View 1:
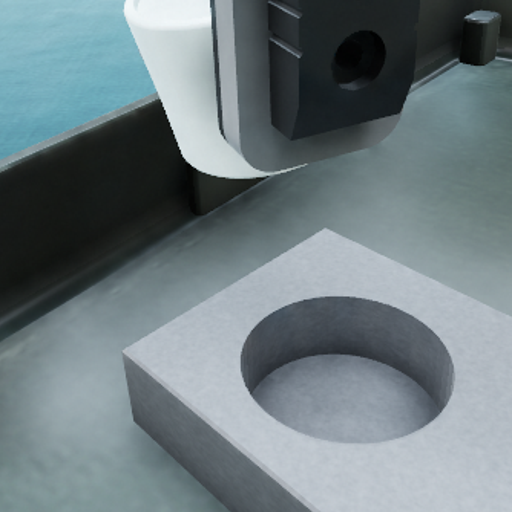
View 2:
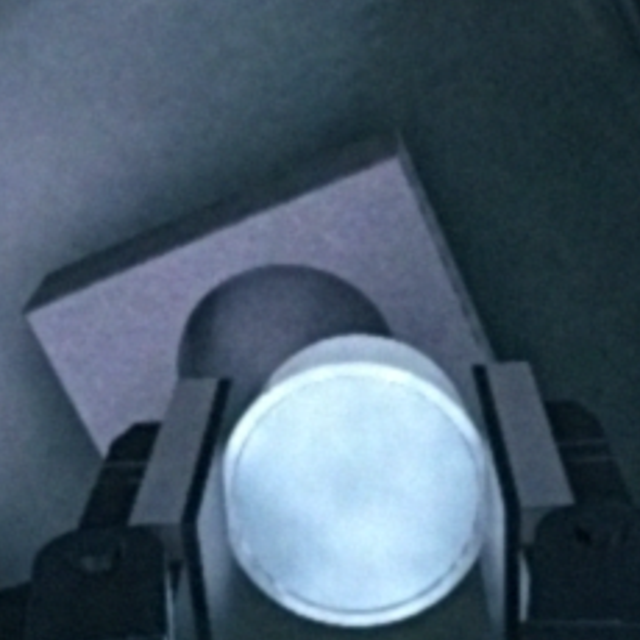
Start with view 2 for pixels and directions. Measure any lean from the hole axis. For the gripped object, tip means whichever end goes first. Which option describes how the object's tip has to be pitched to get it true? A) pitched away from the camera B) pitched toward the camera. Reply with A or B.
B
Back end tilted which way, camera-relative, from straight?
Toward the camera.
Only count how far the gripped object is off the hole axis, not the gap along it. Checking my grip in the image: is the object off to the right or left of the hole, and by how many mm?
Right, 10.9 mm
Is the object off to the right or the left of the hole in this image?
The right
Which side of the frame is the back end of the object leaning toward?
Left
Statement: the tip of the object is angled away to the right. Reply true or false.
true
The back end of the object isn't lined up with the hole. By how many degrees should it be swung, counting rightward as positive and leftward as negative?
+2°
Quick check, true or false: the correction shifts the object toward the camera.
False
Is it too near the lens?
Yes
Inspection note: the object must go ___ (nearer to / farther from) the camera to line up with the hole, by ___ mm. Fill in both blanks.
Farther from, 8.3 mm
